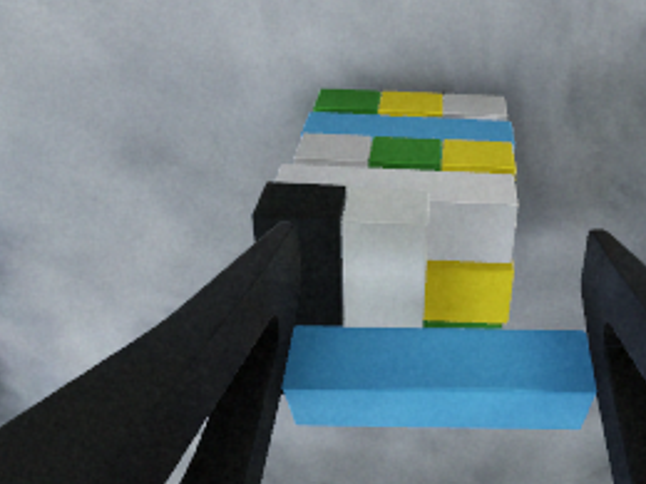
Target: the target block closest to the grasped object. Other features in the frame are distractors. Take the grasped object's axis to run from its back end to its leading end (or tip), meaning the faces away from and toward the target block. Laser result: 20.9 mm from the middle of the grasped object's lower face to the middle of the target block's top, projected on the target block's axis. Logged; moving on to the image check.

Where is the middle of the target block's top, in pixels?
(467, 297)
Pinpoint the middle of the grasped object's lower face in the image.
(439, 348)
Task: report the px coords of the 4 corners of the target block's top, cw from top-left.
(423, 268), (515, 271), (509, 325), (422, 322)
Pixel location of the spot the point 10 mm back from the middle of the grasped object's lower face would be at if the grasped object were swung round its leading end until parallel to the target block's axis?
(438, 402)
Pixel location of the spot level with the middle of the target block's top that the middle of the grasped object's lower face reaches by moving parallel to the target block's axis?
(440, 260)
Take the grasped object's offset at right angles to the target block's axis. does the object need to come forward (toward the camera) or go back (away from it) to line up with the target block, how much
back, 11.2 mm
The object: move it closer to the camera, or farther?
Farther
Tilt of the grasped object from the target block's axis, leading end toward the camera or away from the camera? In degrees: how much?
13 degrees toward
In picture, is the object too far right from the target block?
No
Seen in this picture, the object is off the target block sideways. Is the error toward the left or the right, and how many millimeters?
Toward the left, 5.8 mm
